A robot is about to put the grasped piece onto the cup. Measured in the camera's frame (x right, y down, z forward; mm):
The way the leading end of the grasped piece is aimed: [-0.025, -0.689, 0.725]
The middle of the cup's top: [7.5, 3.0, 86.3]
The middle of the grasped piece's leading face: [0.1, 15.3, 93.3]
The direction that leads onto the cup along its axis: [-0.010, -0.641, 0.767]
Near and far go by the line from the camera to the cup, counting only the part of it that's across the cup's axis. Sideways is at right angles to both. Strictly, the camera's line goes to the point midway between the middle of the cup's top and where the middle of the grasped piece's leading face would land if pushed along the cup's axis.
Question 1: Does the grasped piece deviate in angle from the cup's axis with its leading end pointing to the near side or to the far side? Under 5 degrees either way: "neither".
neither

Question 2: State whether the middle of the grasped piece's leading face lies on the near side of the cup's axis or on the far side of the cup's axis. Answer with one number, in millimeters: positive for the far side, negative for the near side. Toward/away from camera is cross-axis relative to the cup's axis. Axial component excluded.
13.4

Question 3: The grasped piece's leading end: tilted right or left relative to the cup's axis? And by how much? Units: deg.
0.6 degrees left

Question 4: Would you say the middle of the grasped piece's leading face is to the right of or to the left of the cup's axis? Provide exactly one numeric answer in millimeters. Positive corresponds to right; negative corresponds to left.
-8.3
